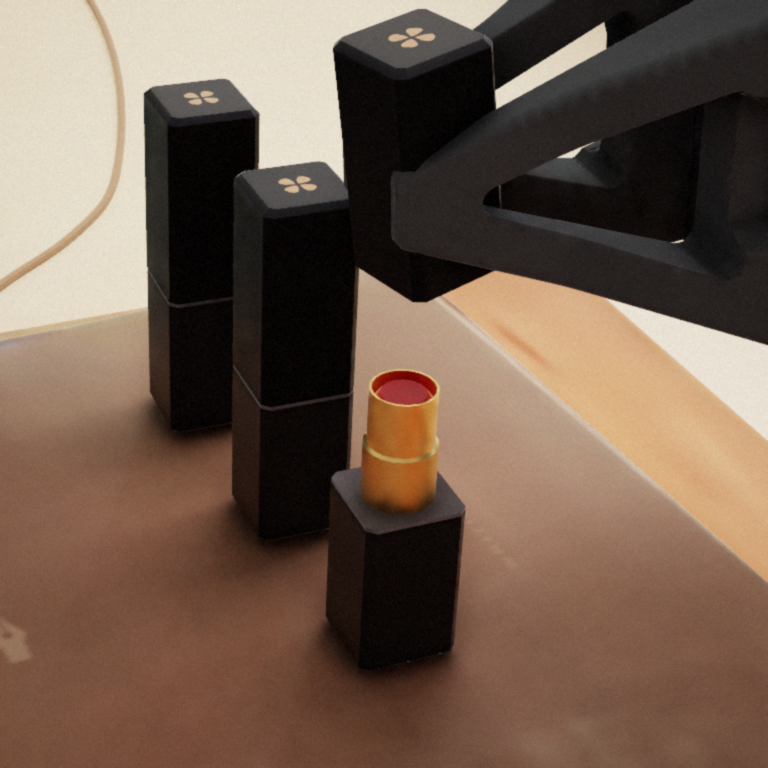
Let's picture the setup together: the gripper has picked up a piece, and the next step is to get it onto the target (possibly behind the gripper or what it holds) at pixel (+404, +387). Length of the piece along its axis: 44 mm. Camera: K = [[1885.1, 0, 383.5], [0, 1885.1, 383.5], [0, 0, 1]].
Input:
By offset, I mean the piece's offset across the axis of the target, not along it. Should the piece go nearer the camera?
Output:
Yes
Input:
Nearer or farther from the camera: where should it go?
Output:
nearer
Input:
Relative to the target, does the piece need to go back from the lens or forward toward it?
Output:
Forward toward the lens, 4.6 mm.
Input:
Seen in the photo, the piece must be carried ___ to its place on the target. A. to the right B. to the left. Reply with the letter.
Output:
B
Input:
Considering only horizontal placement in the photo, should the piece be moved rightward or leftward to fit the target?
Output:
It should be moved leftward.
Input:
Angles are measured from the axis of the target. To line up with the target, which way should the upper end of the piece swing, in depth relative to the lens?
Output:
Away from the lens
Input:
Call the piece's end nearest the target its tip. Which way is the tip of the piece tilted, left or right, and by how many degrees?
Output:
Right, 7 degrees
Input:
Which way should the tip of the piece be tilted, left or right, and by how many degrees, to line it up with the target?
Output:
Left, 7 degrees
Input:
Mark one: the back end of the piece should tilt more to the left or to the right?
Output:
right
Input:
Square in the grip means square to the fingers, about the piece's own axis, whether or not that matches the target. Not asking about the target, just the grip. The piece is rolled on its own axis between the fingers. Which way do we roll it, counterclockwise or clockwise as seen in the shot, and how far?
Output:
Clockwise, 13°
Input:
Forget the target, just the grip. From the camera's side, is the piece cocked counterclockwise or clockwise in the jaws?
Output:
counterclockwise
